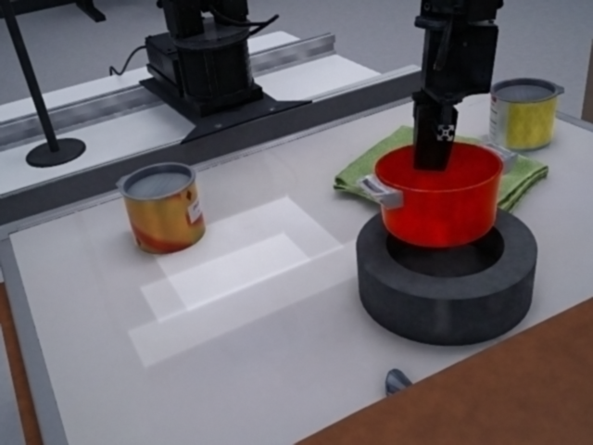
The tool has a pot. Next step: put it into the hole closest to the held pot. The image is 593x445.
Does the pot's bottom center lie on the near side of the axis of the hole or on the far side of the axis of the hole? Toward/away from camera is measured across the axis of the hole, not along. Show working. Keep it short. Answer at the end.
Bottom at x=438, y=222, hole at x=444, y=241
Gap along the axis ≈ 10.9 mm
Pushed straight in, it lands at x=437, y=234
Its miss has a component of 7.2 px to the far side
Scale that way ≈ 0.77 px/mm
Offset = 7.2 / 0.77 = 9.4 mm
Final answer: Far side

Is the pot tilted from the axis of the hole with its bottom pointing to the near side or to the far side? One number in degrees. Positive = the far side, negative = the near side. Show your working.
Bottom at x=438, y=222
30 mm back along its center line: x=437, y=185
If it were straight, that would be at x=438, y=187
The difference has a component of 1.5 px to the far side
At about 0.7 px/mm, that's 1.5 / 0.7 = 2.1 mm
Its tail end leans asin(2.1 / 30) = 4° that way, so its bottom points to the near side
Final answer: -4
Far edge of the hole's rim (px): x=444, y=211
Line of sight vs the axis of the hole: 55 degrees
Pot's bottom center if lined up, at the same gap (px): x=444, y=229
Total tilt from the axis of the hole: 4 degrees
